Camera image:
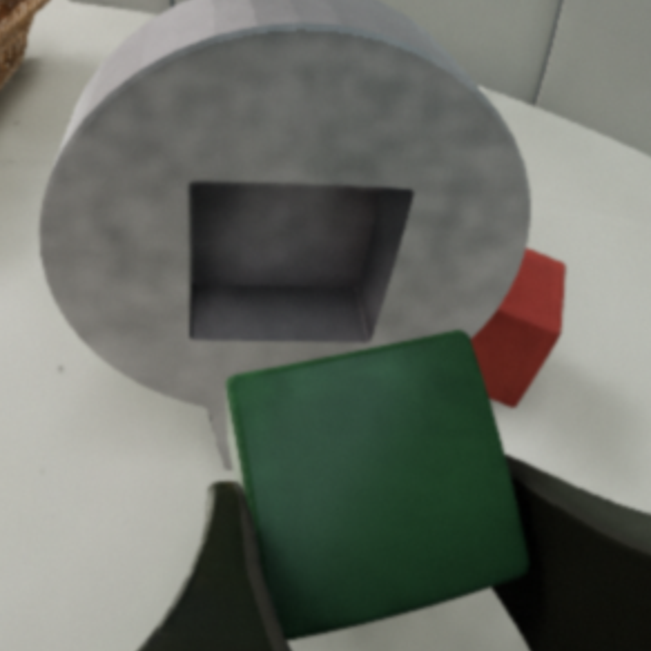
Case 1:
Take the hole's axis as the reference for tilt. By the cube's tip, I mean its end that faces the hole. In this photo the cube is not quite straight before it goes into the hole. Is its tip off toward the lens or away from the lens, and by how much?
Toward the lens, 21.4°
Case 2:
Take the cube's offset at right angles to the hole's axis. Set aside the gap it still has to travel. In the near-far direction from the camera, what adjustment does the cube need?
Move it nearer the camera.
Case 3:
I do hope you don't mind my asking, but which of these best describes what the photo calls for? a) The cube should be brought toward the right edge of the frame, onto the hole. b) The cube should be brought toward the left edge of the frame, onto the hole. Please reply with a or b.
b
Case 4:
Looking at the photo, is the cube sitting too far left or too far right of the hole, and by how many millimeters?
Too far right, 5.3 mm
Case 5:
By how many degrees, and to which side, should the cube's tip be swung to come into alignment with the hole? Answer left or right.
5.7 degrees, right
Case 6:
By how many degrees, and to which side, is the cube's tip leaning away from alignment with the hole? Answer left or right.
5.7 degrees, left
